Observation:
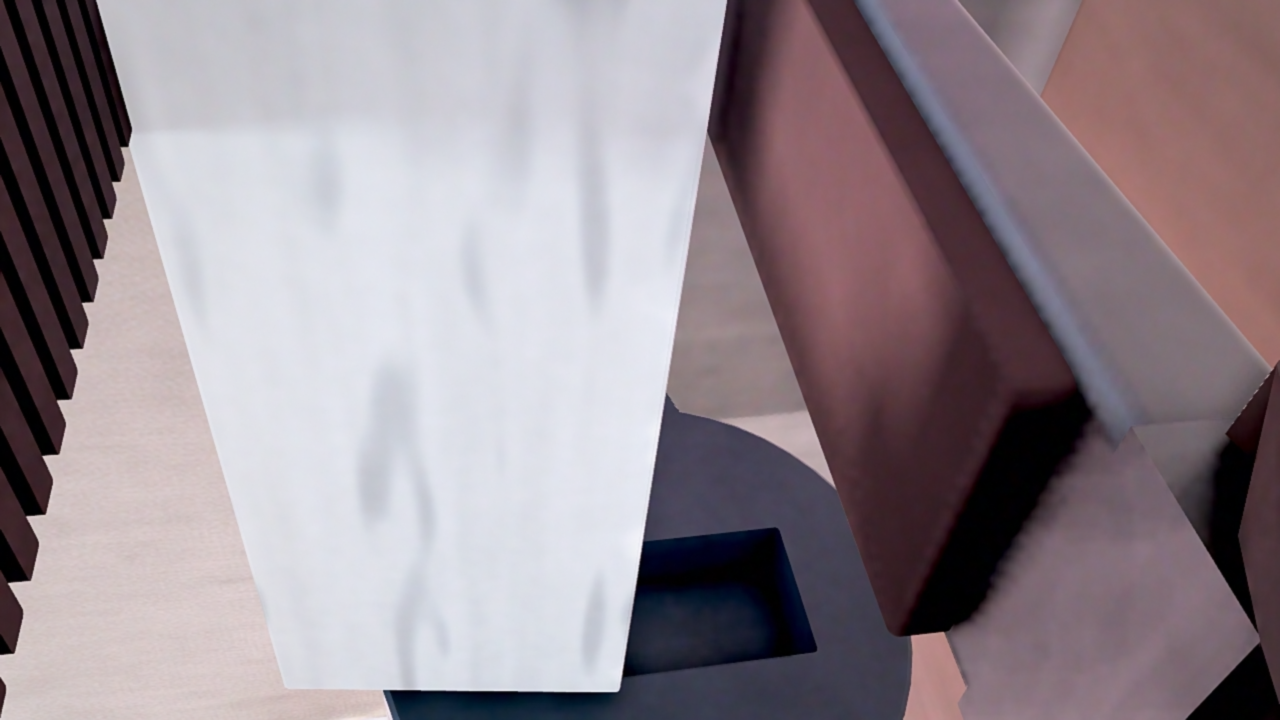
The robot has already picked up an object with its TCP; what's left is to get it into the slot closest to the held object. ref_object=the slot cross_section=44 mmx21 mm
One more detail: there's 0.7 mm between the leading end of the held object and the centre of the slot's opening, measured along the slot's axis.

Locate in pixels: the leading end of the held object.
(460, 623)
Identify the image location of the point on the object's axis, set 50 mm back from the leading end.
(446, 370)
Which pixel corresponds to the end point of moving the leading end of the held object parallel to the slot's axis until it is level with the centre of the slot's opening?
(460, 626)
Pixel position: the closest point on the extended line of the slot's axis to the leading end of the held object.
(648, 601)
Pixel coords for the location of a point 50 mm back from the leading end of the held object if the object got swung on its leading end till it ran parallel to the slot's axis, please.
(442, 370)
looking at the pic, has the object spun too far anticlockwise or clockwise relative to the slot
clockwise
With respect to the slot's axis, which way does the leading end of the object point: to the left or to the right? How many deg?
0 degrees
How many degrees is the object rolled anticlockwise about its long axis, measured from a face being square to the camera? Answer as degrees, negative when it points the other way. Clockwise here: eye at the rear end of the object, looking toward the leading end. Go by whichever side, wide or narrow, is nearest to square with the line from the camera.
-7
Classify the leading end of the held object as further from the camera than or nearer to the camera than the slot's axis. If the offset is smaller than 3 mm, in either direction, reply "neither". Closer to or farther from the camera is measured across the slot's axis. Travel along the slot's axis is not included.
nearer
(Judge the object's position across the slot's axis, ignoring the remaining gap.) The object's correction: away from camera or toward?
Away from the camera.
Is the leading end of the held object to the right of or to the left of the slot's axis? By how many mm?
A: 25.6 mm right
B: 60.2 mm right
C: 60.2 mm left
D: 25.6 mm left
D
